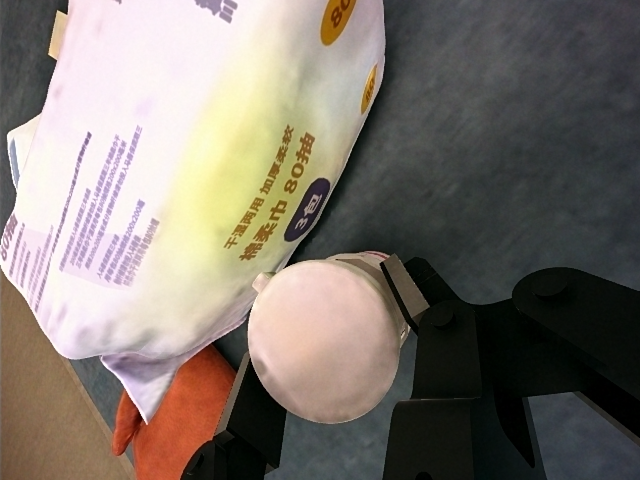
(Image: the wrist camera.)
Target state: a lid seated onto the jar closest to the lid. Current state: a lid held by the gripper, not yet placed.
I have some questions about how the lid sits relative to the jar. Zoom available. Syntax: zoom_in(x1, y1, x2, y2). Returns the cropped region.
zoom_in(210, 180, 480, 450)
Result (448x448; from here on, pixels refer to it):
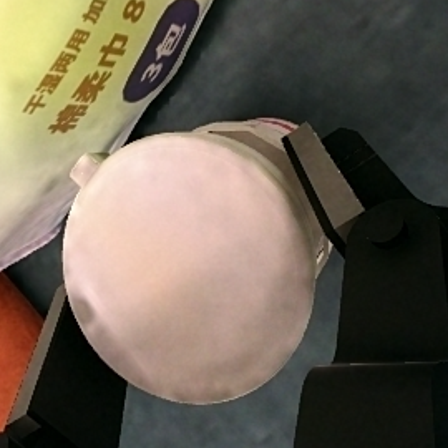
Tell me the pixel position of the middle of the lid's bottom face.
(195, 249)
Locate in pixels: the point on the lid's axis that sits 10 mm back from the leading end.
(181, 261)
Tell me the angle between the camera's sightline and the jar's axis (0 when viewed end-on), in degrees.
25.4°
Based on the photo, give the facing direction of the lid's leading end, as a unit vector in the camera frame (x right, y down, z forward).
[0.31, 0.06, 0.95]
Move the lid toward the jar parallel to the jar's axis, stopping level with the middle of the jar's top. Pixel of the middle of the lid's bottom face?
(222, 224)
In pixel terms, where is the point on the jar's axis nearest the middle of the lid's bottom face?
(202, 244)
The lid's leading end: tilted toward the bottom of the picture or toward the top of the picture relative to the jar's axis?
Down
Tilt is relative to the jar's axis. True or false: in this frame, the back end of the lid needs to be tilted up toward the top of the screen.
False
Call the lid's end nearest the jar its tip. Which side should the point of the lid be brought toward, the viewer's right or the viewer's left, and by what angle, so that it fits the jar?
The viewer's right, 6.2°
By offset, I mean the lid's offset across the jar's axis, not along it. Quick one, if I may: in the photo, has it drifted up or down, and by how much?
Down, 1.2 mm
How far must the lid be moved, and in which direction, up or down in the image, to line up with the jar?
1.2 mm up
